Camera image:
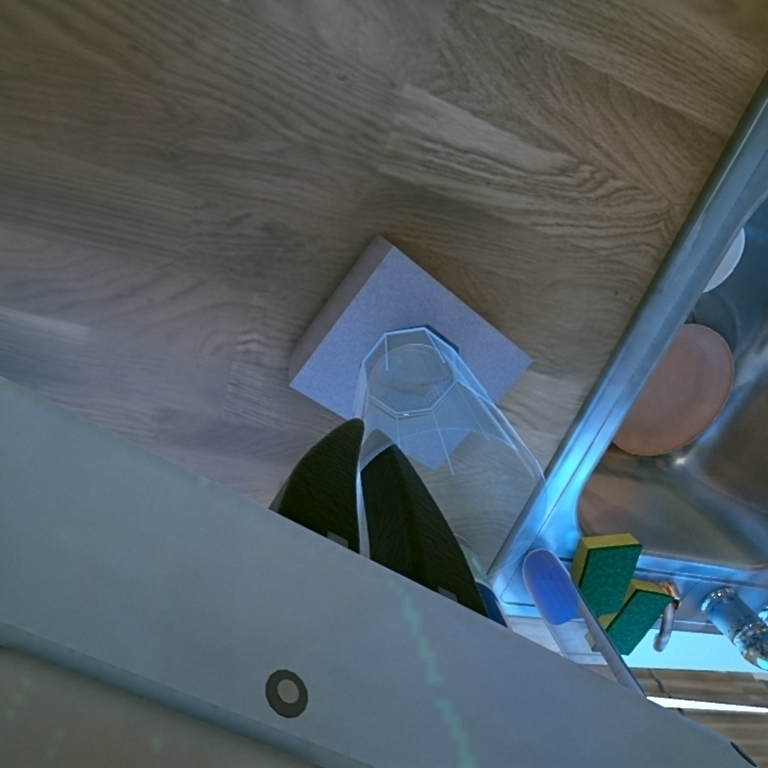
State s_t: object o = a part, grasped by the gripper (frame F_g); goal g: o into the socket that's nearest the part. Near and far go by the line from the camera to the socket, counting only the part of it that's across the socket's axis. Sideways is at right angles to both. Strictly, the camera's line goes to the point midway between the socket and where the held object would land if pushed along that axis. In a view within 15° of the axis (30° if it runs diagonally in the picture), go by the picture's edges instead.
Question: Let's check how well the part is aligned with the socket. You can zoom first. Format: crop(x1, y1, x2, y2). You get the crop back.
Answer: crop(250, 210, 620, 580)
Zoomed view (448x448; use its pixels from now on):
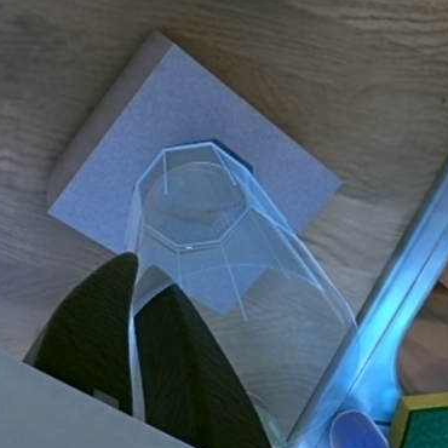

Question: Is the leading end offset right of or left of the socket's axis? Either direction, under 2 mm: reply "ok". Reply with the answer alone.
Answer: ok

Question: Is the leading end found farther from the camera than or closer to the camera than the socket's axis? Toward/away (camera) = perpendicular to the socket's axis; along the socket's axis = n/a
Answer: closer

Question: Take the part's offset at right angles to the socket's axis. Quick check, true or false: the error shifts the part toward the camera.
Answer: True
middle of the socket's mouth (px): (195, 199)
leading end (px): (193, 196)
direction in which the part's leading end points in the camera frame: [-0.05, -0.43, 0.90]
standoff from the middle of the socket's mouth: 4.1 mm
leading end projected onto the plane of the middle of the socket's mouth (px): (191, 193)
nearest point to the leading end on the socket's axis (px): (197, 202)
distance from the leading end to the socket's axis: 4.6 mm
